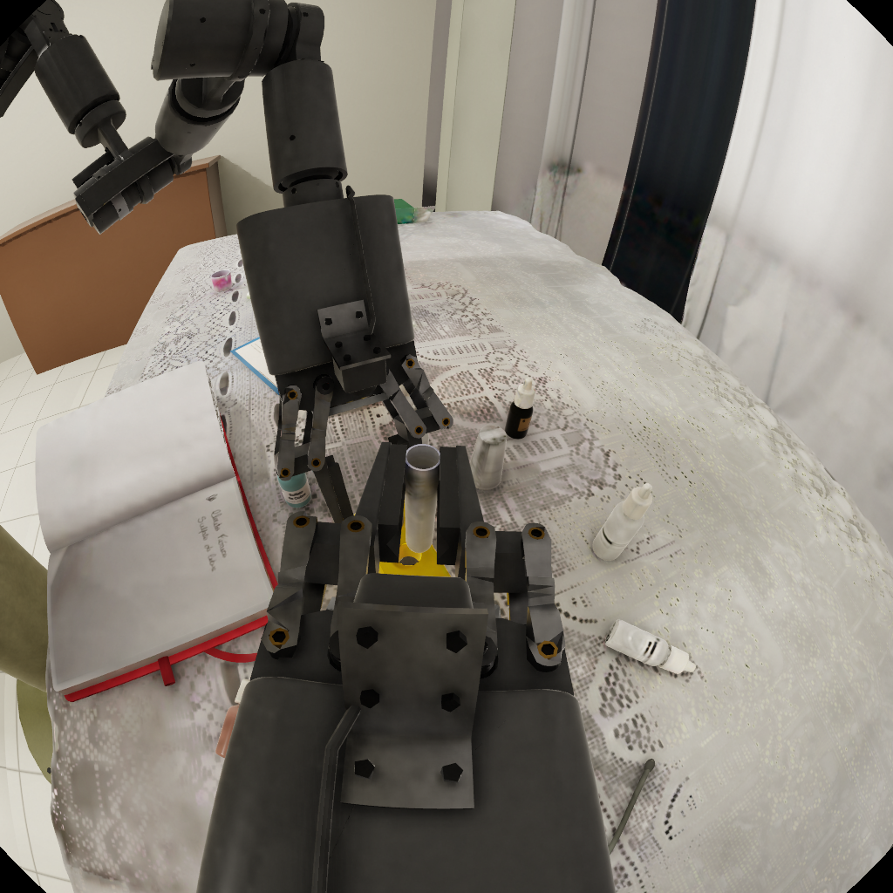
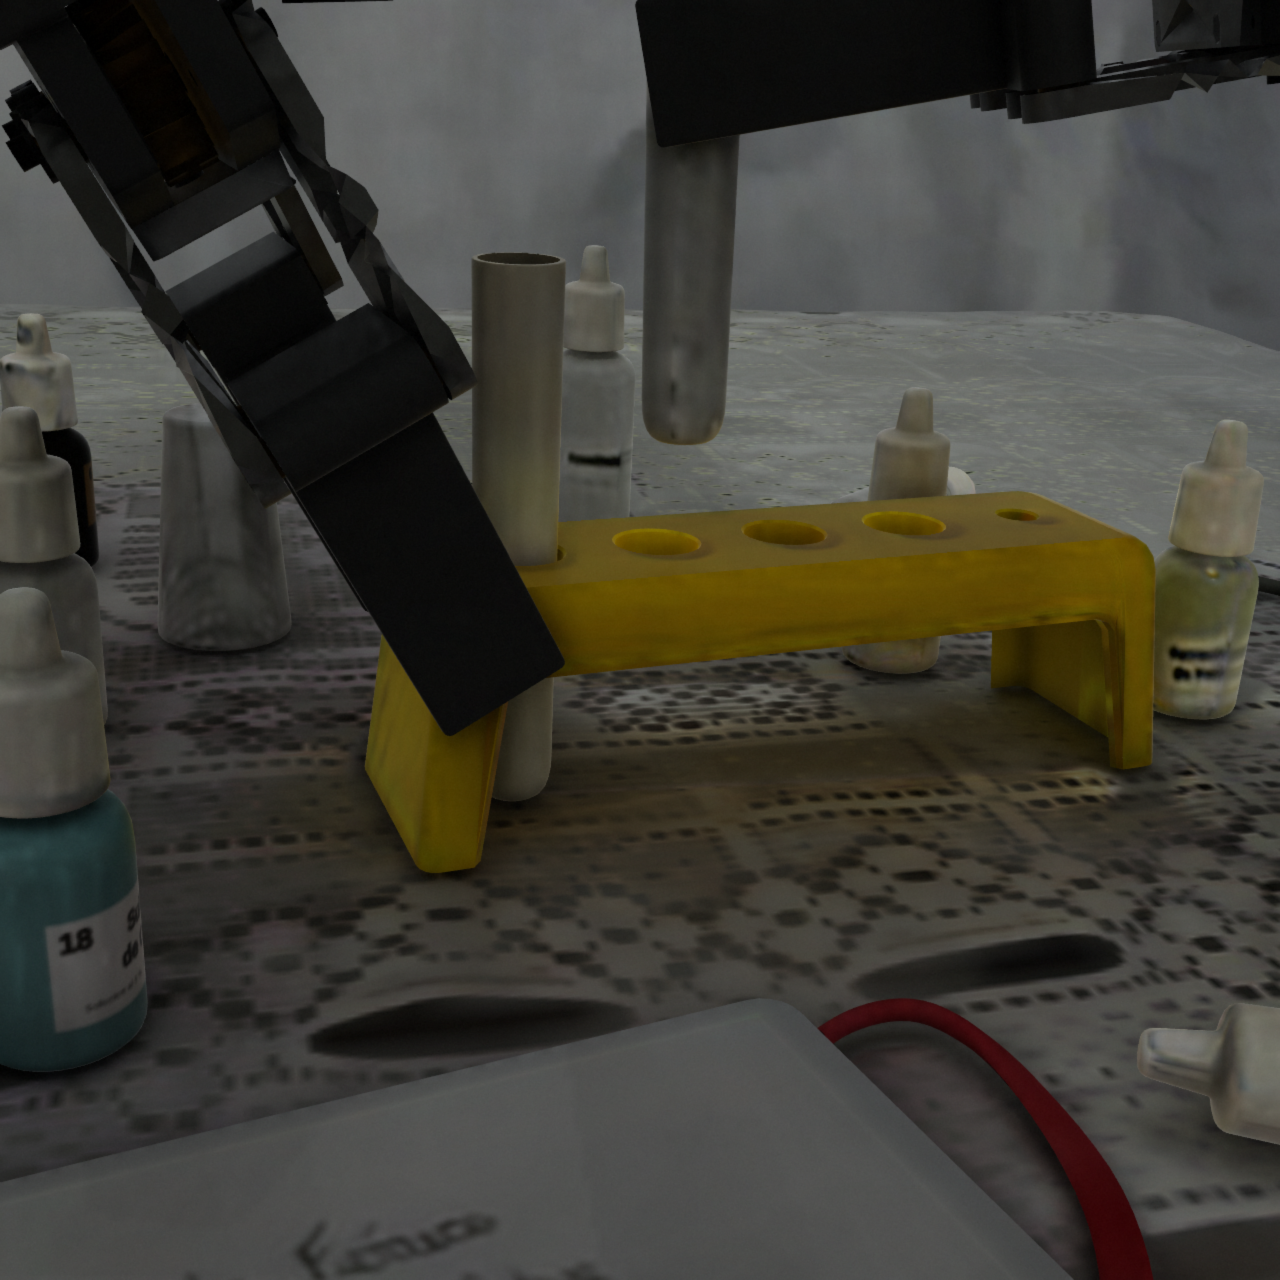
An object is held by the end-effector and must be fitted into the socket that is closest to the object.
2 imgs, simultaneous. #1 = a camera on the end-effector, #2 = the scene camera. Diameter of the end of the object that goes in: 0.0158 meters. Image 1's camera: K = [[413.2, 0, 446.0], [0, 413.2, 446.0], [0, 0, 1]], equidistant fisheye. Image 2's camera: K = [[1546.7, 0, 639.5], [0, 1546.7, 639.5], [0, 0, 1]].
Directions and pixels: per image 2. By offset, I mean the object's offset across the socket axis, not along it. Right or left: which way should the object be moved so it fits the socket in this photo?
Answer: left
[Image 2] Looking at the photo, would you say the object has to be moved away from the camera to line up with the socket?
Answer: No
